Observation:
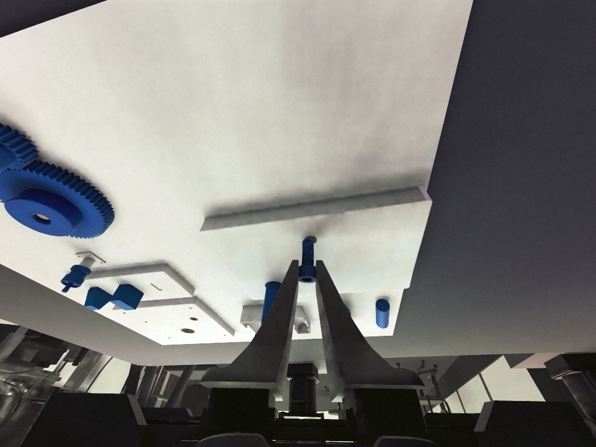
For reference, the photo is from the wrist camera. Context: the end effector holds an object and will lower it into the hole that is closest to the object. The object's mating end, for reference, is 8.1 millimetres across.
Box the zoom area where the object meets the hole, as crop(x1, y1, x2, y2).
crop(240, 190, 340, 290)
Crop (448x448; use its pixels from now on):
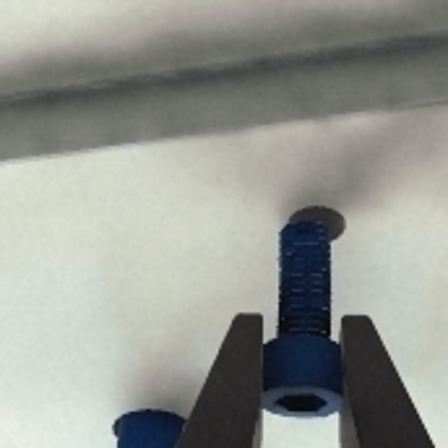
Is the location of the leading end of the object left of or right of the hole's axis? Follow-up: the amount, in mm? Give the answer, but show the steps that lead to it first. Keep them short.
Leading end at (304, 231), hole at (316, 225)
Gap along the axis ≈ 1.5 mm
Pushed straight in, it lands at (304, 224)
Its miss has a component of 11.9 px left
Scale that way ≈ 6.35 px/mm
Offset = 11.9 / 6.35 = 1.9 mm
Answer: 1.9 mm left
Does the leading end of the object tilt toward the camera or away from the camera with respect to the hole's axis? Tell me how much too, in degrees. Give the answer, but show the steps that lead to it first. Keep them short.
If it were straight, the object would be seen about 50° from end-on
It's seen about 59° from end-on
Its tail end leans 59 - 50 = 9° away from the camera, so its leading end points toward the camera
Answer: 9 degrees toward
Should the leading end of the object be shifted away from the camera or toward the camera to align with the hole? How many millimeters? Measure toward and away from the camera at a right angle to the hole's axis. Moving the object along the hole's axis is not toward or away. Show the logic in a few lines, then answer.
Leading end at (304, 231), hole at (316, 225)
Gap along the axis ≈ 1.5 mm
Pushed straight in, it lands at (304, 224)
Its miss has a component of 1.8 px toward the camera
Scale that way ≈ 4.1 px/mm
Offset = 1.8 / 4.1 = 0.4 mm
Answer: 0.4 mm away
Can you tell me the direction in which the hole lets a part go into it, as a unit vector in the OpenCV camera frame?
[0.03, -0.72, 0.70]
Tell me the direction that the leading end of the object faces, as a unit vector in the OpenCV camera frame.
[0.04, -0.82, 0.57]
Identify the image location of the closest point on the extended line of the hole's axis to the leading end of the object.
(316, 233)
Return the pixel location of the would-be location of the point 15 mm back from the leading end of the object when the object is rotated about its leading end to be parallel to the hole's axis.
(305, 310)
